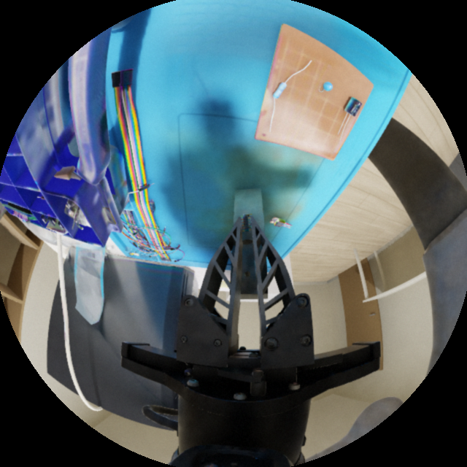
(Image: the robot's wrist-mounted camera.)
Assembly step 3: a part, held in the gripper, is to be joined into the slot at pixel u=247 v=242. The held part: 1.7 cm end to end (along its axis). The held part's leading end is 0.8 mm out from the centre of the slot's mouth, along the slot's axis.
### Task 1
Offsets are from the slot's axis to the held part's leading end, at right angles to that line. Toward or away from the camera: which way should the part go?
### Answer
Toward the camera

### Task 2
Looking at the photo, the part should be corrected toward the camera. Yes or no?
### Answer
Yes

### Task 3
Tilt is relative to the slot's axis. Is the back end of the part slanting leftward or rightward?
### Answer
It slants rightward.

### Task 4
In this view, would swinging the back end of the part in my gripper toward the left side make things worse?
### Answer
No

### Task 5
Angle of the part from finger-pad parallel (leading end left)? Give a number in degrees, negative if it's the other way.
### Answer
2
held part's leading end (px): (247, 231)
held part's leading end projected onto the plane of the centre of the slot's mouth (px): (247, 231)
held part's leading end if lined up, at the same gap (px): (247, 241)
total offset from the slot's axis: 9.2 mm
